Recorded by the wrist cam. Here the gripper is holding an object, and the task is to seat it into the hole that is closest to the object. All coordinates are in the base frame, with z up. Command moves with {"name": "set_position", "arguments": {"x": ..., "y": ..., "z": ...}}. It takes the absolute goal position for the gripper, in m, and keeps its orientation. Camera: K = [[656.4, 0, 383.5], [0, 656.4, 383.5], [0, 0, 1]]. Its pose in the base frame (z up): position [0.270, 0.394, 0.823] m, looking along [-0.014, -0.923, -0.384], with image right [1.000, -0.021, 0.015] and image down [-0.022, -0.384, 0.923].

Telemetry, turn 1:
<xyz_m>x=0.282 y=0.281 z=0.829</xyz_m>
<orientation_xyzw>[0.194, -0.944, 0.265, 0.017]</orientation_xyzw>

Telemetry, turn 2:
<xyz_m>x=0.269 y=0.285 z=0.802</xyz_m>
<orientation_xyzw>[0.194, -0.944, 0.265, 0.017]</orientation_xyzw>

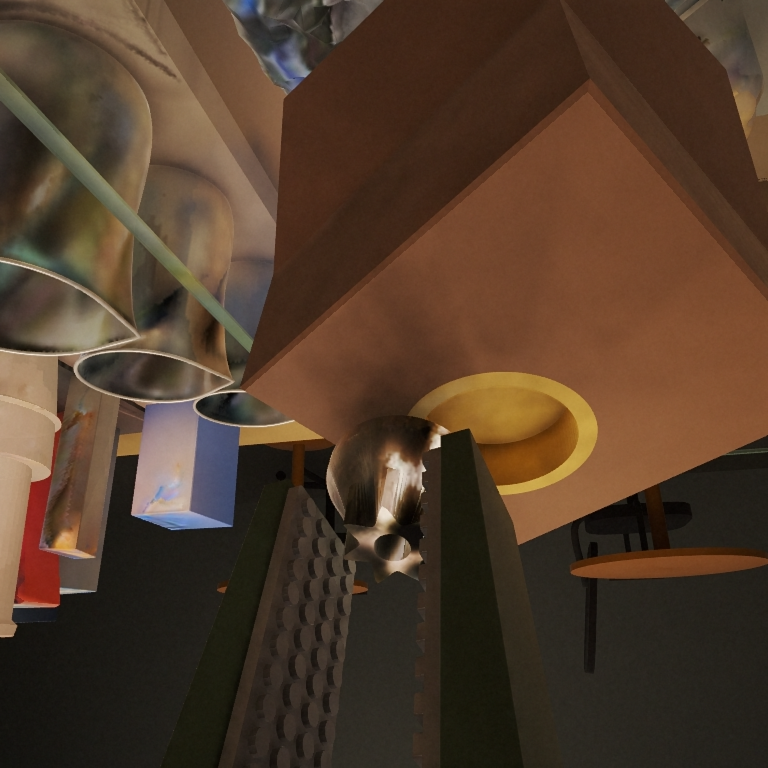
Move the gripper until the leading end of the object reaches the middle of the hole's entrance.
{"name": "set_position", "arguments": {"x": 0.287, "y": 0.285, "z": 0.795}}
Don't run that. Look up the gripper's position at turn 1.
x=0.282 y=0.281 z=0.829
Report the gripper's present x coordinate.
0.269 m
